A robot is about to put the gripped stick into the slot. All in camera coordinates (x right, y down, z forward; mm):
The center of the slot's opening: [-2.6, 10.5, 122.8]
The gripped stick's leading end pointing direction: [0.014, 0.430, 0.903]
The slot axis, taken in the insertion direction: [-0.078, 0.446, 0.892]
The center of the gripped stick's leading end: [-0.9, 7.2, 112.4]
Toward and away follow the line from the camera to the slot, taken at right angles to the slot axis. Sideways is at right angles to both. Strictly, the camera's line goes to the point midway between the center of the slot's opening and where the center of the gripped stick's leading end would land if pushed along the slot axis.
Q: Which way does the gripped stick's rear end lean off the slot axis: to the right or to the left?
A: Left
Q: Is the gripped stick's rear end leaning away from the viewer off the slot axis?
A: No
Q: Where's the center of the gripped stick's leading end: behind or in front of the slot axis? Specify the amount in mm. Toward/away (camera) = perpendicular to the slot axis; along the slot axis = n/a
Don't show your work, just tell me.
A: 1.5 mm in front
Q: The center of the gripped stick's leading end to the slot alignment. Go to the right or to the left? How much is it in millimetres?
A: 1.1 mm left
